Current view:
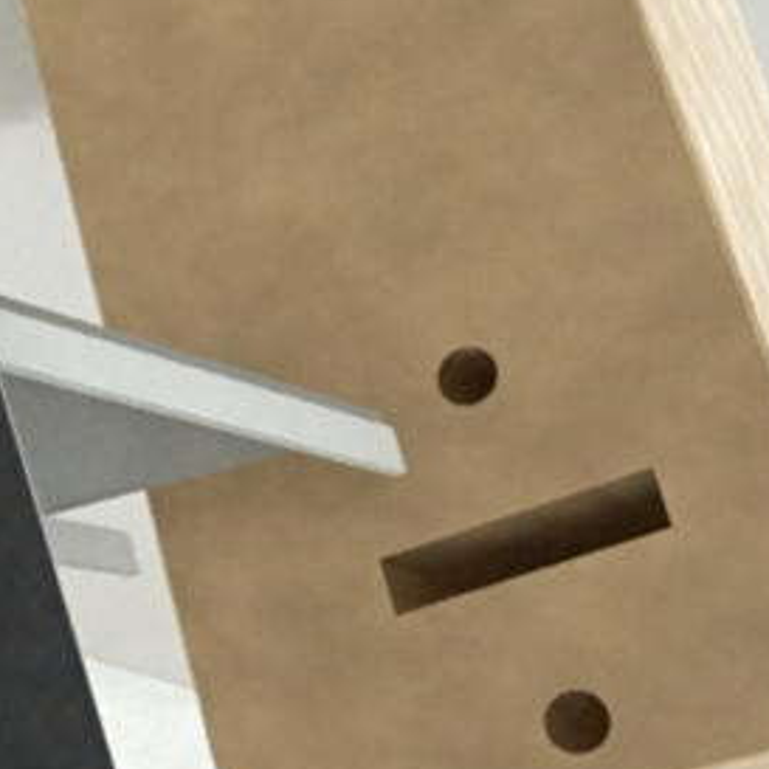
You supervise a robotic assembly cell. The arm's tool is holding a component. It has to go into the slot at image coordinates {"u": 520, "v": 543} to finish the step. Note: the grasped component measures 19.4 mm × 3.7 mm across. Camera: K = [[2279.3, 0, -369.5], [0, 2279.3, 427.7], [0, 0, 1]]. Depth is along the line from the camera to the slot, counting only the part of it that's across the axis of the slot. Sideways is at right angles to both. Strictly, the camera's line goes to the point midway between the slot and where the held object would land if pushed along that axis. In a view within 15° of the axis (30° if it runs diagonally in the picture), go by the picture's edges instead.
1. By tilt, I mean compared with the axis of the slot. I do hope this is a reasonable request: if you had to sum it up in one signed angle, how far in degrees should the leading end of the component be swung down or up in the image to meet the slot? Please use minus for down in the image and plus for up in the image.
-5.2°
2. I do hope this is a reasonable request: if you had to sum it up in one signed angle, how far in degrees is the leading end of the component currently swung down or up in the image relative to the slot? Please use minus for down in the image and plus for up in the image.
+5.2°
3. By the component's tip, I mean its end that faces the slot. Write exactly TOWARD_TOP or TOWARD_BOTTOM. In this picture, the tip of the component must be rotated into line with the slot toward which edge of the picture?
TOWARD_BOTTOM
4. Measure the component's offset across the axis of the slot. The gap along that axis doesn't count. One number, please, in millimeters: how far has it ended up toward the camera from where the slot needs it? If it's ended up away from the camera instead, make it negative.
-4.0 mm
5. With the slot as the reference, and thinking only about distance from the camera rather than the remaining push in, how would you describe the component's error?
Further from the camera than the target
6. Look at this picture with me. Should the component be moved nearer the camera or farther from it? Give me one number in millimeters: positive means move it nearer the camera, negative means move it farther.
+4.0 mm
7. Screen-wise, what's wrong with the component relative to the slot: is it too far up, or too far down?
It's too far down on the screen.
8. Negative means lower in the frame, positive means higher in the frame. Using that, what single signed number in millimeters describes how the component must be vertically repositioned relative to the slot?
+4.7 mm
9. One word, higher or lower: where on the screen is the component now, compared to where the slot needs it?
lower
